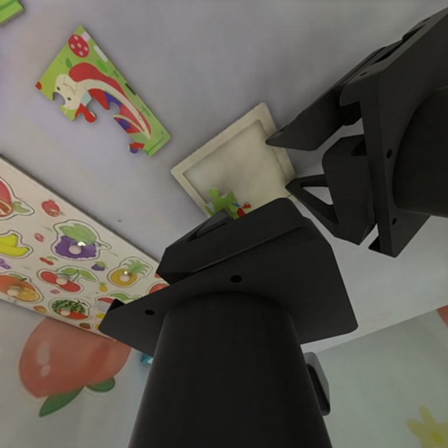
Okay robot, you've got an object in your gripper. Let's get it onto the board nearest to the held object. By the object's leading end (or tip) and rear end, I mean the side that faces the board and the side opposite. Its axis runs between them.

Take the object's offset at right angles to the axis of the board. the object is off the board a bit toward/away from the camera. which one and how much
away, 7 mm
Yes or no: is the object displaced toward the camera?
No
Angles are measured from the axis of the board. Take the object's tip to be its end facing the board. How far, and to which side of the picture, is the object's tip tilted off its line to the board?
8.0° to the right
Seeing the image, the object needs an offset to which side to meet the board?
The right
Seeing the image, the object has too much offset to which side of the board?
The left
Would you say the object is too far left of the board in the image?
Yes
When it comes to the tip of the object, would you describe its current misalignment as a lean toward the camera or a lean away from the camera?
Away
